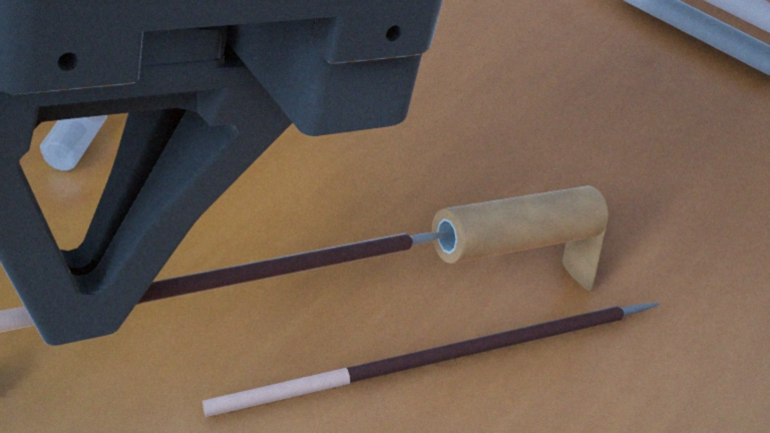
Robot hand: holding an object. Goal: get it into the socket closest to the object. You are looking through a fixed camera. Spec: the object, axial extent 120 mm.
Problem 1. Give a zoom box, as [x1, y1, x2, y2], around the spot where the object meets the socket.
[330, 170, 470, 310]
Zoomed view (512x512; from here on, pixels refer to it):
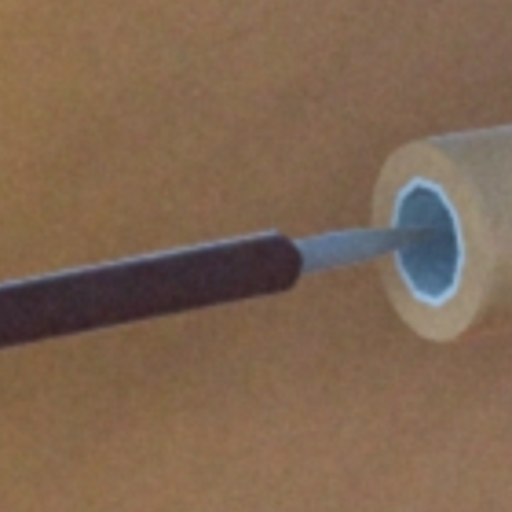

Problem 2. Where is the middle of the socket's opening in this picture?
[427, 241]

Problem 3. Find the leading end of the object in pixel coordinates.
[435, 231]

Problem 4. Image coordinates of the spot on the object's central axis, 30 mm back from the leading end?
[32, 311]

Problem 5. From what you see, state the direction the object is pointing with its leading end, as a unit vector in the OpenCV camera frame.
[0.84, -0.15, 0.52]

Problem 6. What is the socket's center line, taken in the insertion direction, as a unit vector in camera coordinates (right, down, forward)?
[0.85, -0.13, 0.51]

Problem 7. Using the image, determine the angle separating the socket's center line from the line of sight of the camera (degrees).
56.4 degrees

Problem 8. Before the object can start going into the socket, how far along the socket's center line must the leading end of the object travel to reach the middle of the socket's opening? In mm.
0.6 mm

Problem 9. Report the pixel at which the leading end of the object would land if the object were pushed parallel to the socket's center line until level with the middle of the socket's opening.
[443, 229]

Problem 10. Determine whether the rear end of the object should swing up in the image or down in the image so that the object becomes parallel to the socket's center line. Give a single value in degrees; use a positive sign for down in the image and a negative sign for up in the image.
-1.2

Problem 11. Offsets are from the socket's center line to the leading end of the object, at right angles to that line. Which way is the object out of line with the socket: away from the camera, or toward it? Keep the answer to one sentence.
It is out of line toward the camera.

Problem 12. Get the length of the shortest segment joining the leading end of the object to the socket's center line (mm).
2.1 mm
